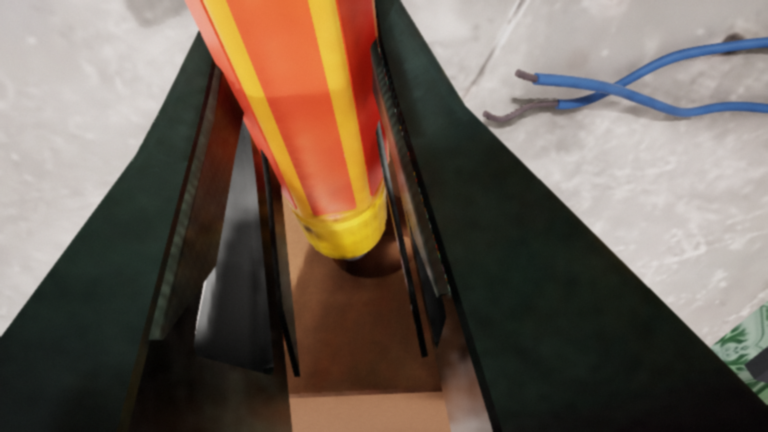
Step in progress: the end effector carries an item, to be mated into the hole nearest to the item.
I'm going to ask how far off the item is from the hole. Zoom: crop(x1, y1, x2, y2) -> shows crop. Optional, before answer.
crop(160, 30, 550, 420)
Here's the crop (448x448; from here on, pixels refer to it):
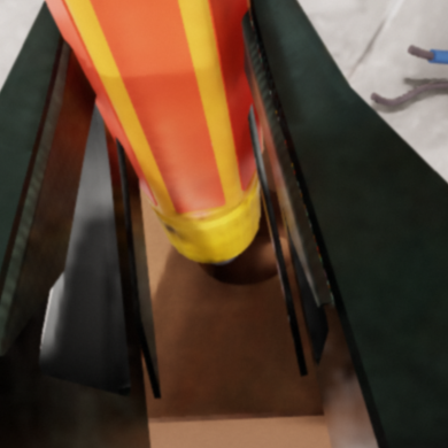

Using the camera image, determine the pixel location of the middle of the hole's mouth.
[247, 234]

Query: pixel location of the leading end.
[220, 245]

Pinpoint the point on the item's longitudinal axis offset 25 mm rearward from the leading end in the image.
[205, 195]

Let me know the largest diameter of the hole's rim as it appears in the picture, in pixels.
113 px

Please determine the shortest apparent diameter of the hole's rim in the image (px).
94 px

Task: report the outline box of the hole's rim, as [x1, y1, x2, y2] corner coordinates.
[192, 188, 303, 285]

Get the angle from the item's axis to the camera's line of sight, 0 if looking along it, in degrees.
24°

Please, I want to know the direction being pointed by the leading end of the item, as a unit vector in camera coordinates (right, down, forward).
[0.07, 0.44, 0.89]

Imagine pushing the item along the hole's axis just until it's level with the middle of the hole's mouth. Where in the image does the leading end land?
[221, 248]

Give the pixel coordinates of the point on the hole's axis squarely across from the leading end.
[246, 231]

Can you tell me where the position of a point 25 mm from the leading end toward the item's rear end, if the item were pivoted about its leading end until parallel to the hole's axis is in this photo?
[194, 180]

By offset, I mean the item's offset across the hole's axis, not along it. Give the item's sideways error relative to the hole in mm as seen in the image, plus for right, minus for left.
-6.8 mm

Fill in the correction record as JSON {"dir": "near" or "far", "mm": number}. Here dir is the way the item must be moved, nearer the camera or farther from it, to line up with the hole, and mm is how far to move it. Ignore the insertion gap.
{"dir": "far", "mm": 1.3}

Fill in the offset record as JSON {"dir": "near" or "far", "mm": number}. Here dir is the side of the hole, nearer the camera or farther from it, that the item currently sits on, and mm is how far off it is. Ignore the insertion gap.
{"dir": "near", "mm": 1.3}

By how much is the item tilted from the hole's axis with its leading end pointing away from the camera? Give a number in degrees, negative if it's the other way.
+10

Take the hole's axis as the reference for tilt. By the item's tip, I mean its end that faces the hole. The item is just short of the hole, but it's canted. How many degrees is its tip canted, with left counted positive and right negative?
+3°

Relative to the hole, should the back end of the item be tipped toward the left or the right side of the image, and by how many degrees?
Toward the left side, 3 degrees
